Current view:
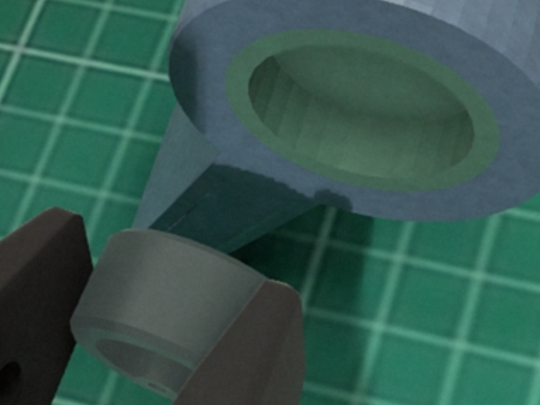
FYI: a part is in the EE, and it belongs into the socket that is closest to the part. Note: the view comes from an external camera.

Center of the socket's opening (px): [359, 114]
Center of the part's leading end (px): [206, 275]
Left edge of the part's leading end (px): [110, 234]
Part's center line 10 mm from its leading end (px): [167, 364]
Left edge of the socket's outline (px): [248, 80]
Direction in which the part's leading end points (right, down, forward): [0.41, -0.85, 0.32]
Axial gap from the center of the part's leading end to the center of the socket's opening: 21.1 mm
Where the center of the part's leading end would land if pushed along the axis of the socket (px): [261, 106]

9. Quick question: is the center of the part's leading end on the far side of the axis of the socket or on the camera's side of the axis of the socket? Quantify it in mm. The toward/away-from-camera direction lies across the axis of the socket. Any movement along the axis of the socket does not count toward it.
4.1 mm to the far side

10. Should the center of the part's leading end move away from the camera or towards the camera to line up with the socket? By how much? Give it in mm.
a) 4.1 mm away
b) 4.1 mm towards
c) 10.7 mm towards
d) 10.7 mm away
b

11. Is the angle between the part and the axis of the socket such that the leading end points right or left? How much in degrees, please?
5.8 deg right

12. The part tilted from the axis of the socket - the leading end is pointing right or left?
Right

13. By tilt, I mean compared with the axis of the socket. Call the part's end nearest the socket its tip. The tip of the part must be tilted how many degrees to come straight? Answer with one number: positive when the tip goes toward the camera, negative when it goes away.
-9.8°

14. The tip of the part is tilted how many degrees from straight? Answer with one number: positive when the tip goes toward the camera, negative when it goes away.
+9.8°
